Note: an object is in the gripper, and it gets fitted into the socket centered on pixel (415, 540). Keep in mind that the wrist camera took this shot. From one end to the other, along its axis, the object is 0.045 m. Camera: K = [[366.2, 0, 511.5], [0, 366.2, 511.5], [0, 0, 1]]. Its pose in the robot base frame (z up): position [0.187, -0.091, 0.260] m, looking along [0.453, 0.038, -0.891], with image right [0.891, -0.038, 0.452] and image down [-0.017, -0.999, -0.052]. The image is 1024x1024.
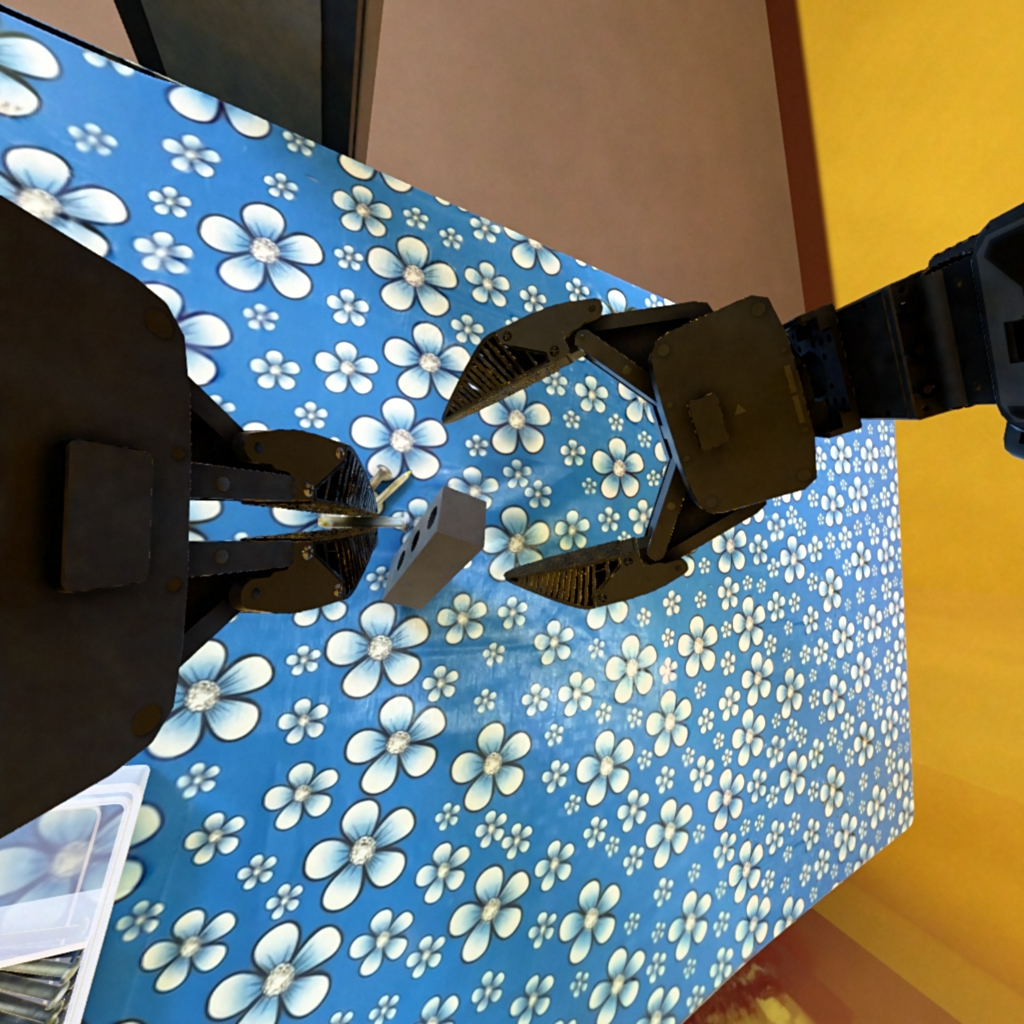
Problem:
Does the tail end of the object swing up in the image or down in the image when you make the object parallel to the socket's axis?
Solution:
up
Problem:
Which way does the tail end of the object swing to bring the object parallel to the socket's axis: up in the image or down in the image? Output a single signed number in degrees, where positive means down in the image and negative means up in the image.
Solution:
-18
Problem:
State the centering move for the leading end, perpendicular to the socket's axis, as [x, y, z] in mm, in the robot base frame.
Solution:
[-3.1, -8.5, 1.8]
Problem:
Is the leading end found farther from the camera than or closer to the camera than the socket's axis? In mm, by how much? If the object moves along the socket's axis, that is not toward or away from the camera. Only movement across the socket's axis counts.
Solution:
Can't tell exactly from this view: probably between 2 mm closer and 10 mm farther. I'd look again from closer, or from another side.
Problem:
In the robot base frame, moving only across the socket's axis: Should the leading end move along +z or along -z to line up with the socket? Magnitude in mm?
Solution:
Can't tell exactly from this view: somewhere between 5 mm -z and 6 mm +z. A closer look or another angle would help.
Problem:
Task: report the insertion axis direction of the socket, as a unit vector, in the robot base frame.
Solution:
[0.94, -0.35, 0.00]
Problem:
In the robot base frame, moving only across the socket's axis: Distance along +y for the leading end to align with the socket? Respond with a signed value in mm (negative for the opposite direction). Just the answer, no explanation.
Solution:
-8
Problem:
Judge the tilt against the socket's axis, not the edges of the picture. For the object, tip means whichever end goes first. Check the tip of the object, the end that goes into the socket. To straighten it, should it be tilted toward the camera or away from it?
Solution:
Toward the camera
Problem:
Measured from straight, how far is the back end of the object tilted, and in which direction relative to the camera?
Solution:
6°, toward the camera
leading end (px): (409, 522)
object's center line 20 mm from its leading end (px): (371, 522)
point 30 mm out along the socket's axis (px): (360, 523)
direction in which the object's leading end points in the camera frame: [0.85, 0.01, 0.52]
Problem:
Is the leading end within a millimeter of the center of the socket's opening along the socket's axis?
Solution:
no
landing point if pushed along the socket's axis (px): (419, 525)
